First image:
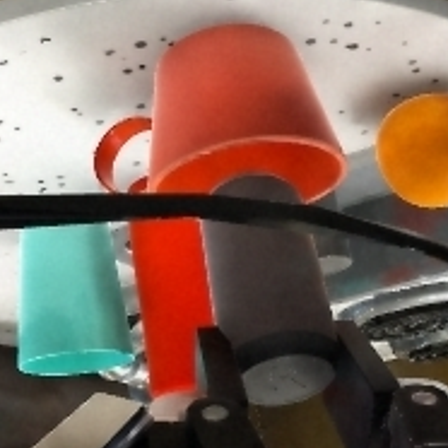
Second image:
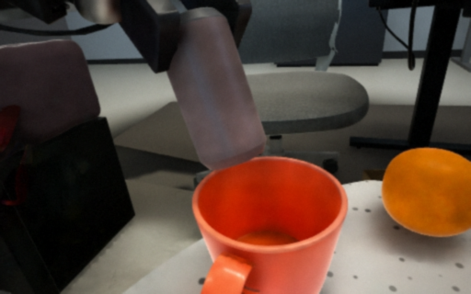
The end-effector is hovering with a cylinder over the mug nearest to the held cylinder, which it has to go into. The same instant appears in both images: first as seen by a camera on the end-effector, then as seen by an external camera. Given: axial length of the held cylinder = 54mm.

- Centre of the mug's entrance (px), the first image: (248, 184)
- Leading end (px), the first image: (249, 202)
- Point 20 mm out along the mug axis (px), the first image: (259, 249)
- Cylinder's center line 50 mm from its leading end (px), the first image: (281, 365)
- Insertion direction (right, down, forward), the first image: [-0.10, -0.95, 0.29]
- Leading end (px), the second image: (236, 158)
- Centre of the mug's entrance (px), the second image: (267, 192)
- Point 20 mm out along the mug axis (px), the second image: (266, 146)
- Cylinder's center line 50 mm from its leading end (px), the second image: (191, 32)
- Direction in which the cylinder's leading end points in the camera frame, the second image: [0.33, 0.93, 0.16]
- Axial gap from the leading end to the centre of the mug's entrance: 11.2 mm
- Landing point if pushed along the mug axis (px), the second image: (238, 182)
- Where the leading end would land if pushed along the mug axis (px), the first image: (242, 164)

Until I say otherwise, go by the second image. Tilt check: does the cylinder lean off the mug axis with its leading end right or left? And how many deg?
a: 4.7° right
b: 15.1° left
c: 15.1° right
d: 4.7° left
c

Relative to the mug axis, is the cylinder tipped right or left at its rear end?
Left

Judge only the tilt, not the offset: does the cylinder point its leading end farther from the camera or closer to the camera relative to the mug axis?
Closer

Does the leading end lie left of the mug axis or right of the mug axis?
Left

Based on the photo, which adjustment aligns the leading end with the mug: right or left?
Right

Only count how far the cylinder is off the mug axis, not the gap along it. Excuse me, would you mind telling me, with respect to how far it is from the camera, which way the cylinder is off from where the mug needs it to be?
Too far from the camera

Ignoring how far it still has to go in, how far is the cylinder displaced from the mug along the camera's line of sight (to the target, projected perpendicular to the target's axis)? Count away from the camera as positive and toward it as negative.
+8.4 mm
